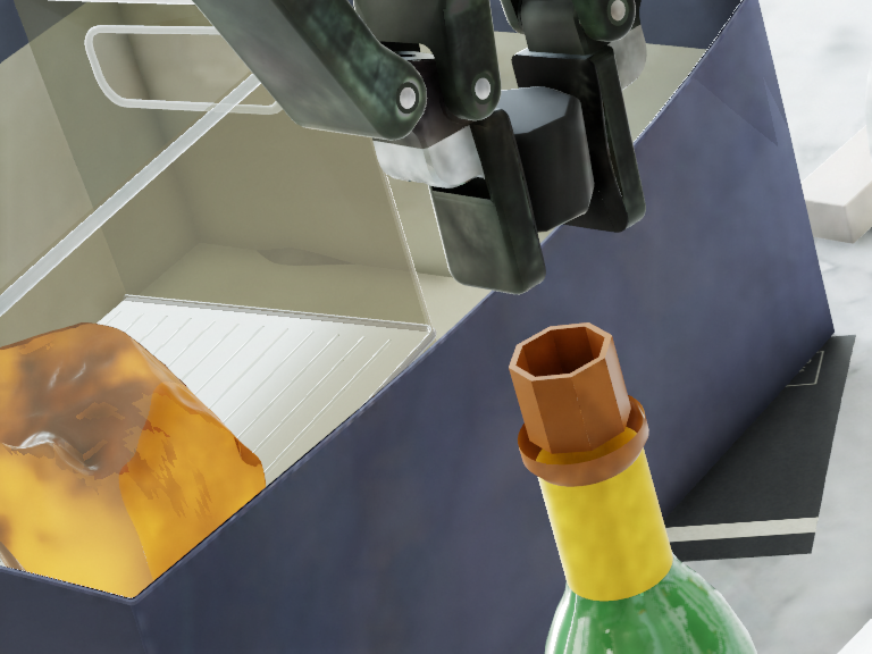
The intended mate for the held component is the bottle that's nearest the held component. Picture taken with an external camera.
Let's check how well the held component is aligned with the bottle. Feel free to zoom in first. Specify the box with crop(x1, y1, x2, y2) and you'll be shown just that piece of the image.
crop(350, 30, 730, 410)
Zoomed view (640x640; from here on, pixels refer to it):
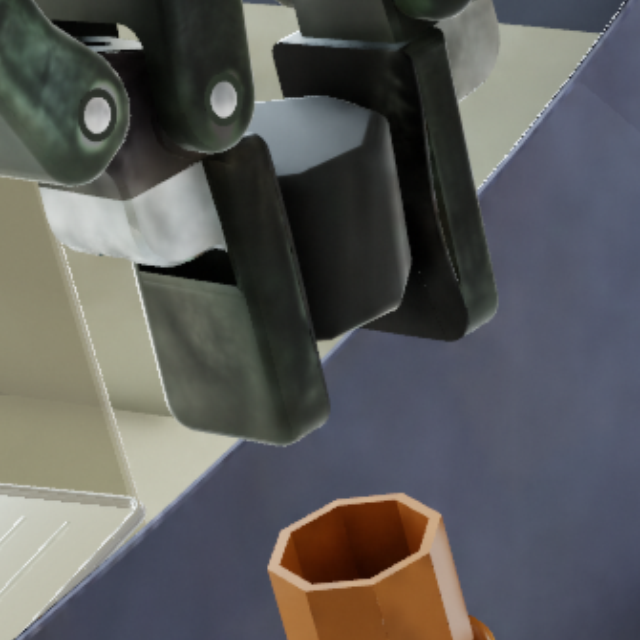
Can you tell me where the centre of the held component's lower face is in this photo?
(305, 301)
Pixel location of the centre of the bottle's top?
(354, 541)
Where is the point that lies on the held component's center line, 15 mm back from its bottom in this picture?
(284, 187)
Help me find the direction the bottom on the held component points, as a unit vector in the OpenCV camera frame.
[0.18, 0.88, 0.45]
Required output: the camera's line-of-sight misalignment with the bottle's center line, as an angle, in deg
59.8
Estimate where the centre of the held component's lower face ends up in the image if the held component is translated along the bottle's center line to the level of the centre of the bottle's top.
(365, 522)
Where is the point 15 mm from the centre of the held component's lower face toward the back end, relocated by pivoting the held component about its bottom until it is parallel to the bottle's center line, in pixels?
(275, 192)
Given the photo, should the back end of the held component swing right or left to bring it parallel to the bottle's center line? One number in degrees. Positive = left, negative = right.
4.4
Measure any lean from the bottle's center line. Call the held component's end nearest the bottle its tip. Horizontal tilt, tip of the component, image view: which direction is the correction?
Right
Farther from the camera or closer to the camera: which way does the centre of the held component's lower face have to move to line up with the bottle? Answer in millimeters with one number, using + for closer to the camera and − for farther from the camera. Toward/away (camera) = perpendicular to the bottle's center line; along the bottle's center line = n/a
4
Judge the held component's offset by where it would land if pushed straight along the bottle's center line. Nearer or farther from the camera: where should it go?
nearer
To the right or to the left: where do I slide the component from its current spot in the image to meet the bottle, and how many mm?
To the left, 2 mm
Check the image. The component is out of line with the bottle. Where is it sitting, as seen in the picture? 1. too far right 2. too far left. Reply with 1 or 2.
1
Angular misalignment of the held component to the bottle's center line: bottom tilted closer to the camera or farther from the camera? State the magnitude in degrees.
2.5 deg closer
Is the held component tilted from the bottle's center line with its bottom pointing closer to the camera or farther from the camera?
Closer
